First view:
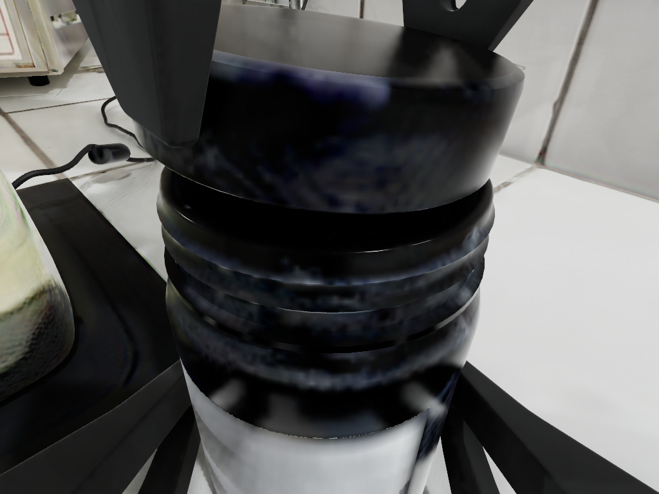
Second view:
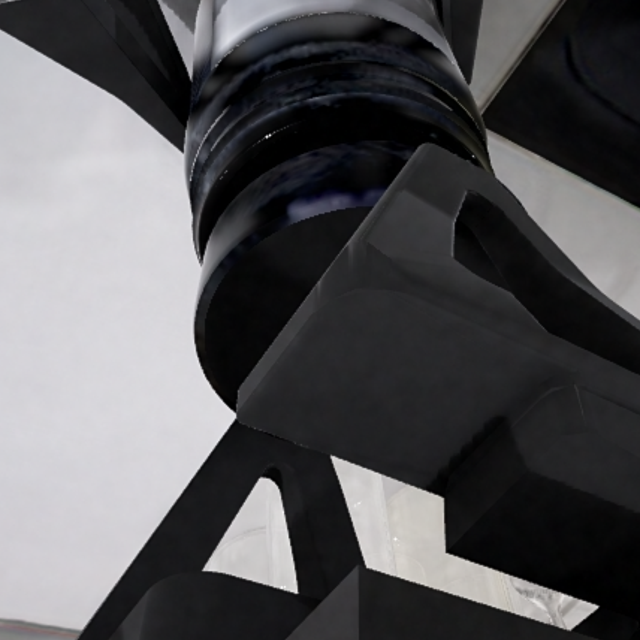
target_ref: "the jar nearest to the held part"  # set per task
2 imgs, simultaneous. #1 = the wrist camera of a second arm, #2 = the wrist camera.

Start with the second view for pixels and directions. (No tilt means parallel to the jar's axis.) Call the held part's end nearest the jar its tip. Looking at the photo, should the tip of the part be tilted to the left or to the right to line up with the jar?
To the left.
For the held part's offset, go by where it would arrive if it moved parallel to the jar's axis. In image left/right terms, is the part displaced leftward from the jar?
No
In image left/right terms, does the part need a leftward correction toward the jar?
Yes
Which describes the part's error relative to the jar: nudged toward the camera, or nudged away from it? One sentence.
It's nudged away from the camera.
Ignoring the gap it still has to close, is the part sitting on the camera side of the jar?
No
